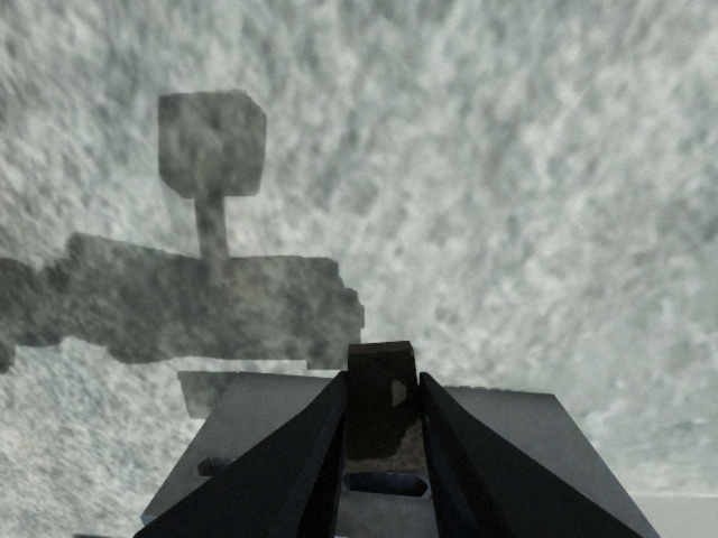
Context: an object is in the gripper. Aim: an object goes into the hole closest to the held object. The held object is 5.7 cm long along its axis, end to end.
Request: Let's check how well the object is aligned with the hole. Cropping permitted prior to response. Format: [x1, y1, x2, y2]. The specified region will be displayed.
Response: [230, 268, 500, 538]
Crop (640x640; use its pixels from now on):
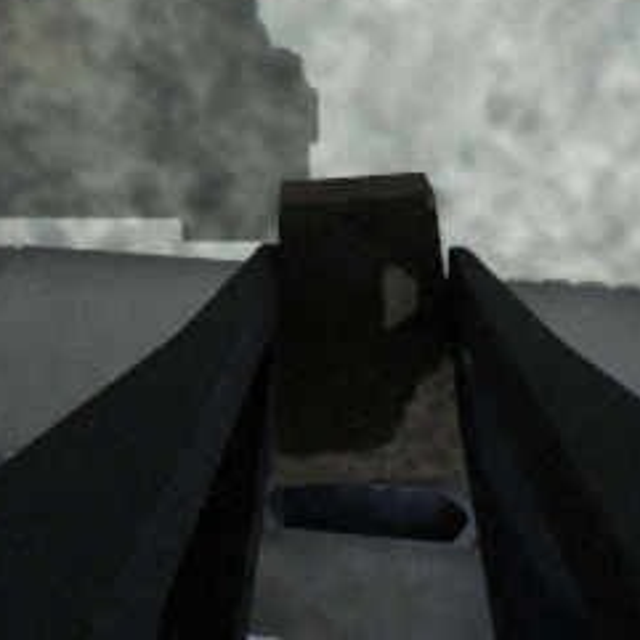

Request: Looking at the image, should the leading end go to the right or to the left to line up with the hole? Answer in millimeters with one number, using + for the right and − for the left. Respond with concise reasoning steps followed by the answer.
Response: Leading end at (371, 478), hole at (366, 510)
Gap along the axis ≈ 7.6 mm
Pushed straight in, it lands at (368, 506)
Its miss has a component of 1.8 px to the right
Scale that way ≈ 5.62 px/mm
Offset = 1.8 / 5.62 = 0.3 mm
Answer: -0.3

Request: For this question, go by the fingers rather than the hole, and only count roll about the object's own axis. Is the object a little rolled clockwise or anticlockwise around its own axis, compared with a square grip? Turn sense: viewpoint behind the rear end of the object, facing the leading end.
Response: Anticlockwise

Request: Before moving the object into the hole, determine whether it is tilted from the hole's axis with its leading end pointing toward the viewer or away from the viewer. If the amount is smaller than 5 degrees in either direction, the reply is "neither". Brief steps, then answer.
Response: Leading end at (371, 478)
50 mm back along its center line: (359, 222)
If it were straight, that would be at (390, 257)
The difference has a component of 34.2 px away from the viewer
At about 4.46 px/mm, that's 34.2 / 4.46 = 7.7 mm
Its rear end leans asin(7.7 / 50) = 9° that way, so its leading end points toward the viewer
Answer: Toward

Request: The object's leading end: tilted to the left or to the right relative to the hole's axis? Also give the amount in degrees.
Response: 6 degrees right

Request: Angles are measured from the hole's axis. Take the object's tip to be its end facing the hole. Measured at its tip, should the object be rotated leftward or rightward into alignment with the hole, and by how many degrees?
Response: Leftward, 6°

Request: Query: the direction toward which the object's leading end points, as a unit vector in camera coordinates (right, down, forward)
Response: [0.06, 0.98, 0.20]

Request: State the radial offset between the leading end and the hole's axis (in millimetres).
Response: 0.8
